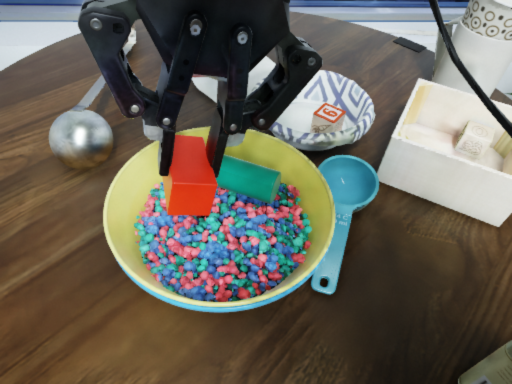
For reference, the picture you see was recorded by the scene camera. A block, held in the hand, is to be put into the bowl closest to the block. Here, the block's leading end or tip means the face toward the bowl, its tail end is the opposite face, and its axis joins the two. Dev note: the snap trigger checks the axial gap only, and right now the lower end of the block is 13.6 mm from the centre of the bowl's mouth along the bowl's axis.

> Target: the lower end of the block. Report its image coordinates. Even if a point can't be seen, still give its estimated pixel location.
(183, 188)
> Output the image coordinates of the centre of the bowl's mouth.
(223, 199)
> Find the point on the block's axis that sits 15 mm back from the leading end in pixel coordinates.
(186, 172)
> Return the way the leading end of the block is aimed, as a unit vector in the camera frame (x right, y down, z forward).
[-0.25, 0.77, 0.59]
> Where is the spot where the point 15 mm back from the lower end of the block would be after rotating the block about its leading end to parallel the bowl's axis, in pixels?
(181, 174)
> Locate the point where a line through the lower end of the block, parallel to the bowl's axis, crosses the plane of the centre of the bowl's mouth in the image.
(185, 200)
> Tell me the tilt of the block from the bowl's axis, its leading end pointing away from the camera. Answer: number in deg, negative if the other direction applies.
-9
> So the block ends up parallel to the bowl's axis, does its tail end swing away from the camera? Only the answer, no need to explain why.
no
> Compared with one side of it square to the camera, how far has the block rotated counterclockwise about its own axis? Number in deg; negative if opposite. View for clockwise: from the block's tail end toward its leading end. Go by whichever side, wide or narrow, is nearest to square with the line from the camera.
13
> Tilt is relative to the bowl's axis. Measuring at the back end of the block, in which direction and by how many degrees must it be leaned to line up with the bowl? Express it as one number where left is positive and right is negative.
+13°
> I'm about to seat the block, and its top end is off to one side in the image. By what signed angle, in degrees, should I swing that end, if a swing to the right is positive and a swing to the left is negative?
-13°
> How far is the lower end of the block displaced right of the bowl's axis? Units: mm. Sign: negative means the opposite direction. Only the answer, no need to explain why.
-29
